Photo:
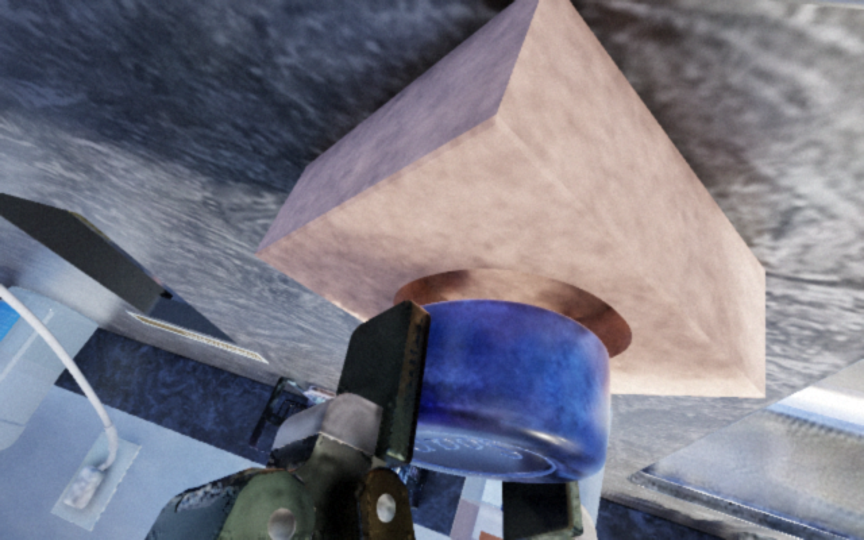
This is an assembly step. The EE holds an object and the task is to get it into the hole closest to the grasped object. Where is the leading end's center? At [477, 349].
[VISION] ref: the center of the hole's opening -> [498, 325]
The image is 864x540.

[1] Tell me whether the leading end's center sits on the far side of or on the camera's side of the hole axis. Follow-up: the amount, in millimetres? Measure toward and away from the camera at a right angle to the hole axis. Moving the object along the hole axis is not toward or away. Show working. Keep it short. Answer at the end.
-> Leading end at [477, 349], hole at [498, 325]
Gap along the axis ≈ 10.9 mm
Pushed straight in, it lands at [487, 316]
Its miss has a component of 5.3 px towards the camera
Scale that way ≈ 1.35 px/mm
Offset = 5.3 / 1.35 = 3.9 mm
Final answer: Camera's side, 3.9 mm
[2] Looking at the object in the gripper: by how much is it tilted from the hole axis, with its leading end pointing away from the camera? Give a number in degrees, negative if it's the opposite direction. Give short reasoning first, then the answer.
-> If it were straight, the object would be seen about 70° from end-on
It's seen about 67° from end-on
Its back end leans 70 - 67 = 3° towards the camera, so its leading end points away from the camera
Final answer: 3
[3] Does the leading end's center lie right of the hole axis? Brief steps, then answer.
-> Leading end at [477, 349], hole at [498, 325]
Gap along the axis ≈ 10.9 mm
Pushed straight in, it lands at [487, 316]
Its miss has a component of 13.1 px left
Scale that way ≈ 3.4 px/mm
Offset = 13.1 / 3.4 = 3.9 mm
Final answer: No
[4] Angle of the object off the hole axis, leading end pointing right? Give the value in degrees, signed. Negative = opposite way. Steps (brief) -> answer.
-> Leading end at [477, 349]
20 mm back along its center line: [463, 419]
If it were straight, that would be at [456, 418]
The difference has a component of 7.2 px right
At about 3.84 px/mm, that's 7.2 / 3.84 = 1.9 mm
Its back end leans asin(1.9 / 20) = 5° that way, so its leading end points left
Final answer: -5
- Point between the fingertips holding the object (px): [467, 354]
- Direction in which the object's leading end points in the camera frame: [0.23, -0.82, 0.52]
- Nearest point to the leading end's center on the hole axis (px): [489, 358]
